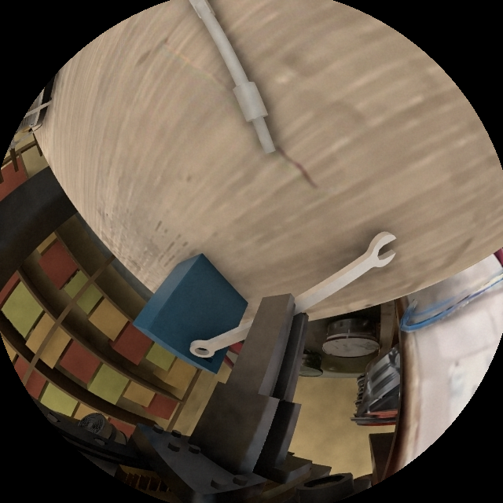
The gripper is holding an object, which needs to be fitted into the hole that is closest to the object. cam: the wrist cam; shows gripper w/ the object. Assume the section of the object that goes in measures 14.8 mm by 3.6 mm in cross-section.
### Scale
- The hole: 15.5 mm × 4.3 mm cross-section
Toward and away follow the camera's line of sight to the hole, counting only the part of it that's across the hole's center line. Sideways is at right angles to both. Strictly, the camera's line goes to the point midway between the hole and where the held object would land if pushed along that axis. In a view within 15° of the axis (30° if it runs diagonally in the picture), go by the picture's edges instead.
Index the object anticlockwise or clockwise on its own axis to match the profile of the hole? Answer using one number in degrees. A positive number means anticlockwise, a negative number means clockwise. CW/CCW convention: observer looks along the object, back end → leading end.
-1
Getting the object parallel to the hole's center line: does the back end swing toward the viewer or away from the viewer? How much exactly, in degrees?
toward, 5 degrees
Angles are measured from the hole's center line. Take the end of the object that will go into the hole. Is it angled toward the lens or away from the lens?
Toward the lens
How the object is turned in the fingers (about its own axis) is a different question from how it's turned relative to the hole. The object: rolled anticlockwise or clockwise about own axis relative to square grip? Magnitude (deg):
clockwise, 1 degree
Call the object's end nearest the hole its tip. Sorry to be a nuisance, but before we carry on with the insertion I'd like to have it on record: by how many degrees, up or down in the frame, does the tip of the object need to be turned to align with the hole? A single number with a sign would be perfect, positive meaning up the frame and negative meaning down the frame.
+26°
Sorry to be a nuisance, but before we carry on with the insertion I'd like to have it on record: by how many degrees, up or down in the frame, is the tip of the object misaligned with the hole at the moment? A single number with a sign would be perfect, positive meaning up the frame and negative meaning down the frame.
-26°
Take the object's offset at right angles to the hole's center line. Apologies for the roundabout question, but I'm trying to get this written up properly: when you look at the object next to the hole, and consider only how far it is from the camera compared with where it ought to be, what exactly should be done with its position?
Move it farther from the camera
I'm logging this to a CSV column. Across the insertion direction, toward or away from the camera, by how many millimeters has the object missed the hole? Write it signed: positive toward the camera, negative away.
11
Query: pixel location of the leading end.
[194, 352]
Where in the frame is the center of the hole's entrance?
[204, 356]
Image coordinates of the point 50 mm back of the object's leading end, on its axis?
[262, 323]
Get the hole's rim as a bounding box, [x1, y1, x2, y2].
[195, 348, 213, 363]
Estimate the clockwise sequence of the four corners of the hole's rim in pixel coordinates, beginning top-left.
[197, 348], [213, 358], [211, 363], [195, 353]
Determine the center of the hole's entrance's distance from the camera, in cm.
13.1 cm
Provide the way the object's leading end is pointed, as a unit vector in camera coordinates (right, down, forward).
[-0.81, 0.53, 0.23]
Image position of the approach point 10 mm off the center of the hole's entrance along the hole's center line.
[213, 358]
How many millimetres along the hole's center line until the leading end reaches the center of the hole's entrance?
4 mm
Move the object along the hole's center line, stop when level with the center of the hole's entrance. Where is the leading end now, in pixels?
[191, 351]
